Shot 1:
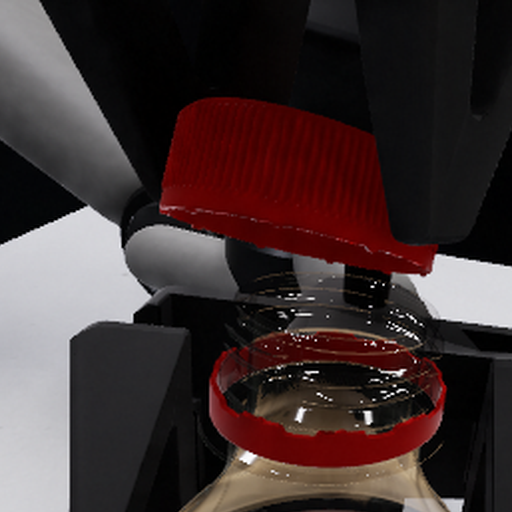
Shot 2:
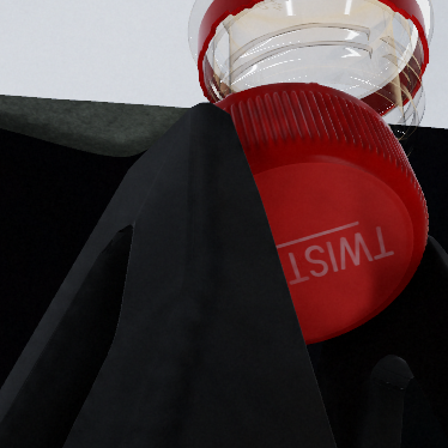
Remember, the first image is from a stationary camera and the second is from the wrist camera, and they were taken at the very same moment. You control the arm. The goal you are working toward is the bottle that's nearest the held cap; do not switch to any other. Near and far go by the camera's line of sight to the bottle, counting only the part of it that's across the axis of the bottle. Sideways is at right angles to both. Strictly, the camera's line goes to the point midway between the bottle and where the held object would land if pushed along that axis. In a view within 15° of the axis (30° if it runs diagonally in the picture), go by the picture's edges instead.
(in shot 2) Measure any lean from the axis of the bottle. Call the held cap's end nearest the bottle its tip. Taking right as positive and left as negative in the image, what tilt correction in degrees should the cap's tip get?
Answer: 9°
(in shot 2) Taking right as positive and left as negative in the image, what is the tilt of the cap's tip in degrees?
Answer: -9°
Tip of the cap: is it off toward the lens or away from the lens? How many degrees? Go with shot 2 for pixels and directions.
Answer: Away from the lens, 22°
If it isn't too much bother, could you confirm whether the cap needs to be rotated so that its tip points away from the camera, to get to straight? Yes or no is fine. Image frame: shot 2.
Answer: No
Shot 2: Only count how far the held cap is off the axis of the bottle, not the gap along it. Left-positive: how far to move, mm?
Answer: -4.8 mm
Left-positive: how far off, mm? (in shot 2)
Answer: 4.8 mm
